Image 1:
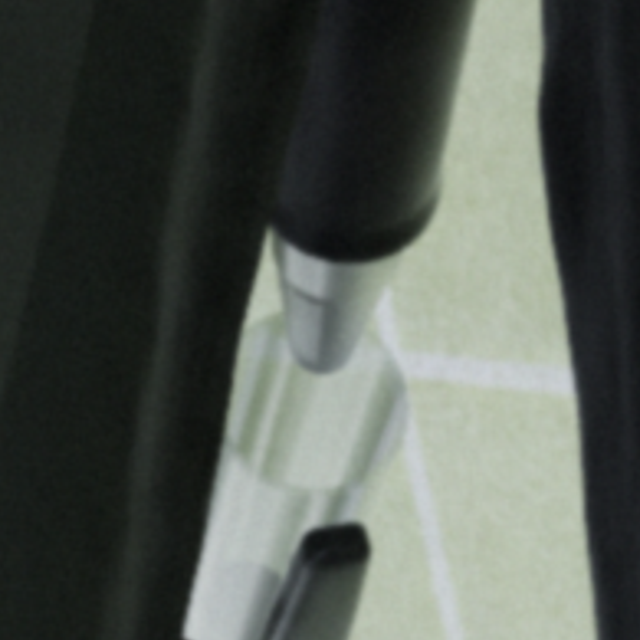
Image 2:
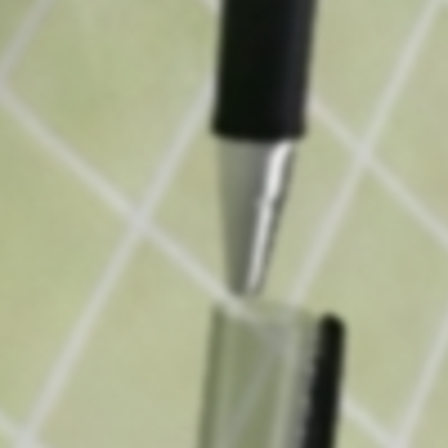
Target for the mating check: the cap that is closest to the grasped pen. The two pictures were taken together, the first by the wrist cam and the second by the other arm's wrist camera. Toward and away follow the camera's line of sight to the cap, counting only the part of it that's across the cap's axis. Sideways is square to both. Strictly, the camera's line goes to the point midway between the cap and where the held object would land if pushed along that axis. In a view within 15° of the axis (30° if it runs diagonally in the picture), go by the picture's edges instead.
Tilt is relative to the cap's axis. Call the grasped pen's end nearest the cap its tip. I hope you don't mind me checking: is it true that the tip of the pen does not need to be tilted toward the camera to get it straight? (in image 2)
No
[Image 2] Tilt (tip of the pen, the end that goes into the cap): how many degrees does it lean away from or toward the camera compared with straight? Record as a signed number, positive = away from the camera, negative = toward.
4°
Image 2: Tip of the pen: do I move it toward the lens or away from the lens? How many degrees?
Toward the lens, 4°
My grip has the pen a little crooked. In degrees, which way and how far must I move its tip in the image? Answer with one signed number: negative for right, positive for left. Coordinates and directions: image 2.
2°
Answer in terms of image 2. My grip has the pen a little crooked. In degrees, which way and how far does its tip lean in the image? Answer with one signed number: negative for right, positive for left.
-2°
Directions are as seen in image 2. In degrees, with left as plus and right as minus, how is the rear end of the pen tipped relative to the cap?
+2°
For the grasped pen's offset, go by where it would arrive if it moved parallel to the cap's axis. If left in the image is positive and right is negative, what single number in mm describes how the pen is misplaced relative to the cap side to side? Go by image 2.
+2.1 mm
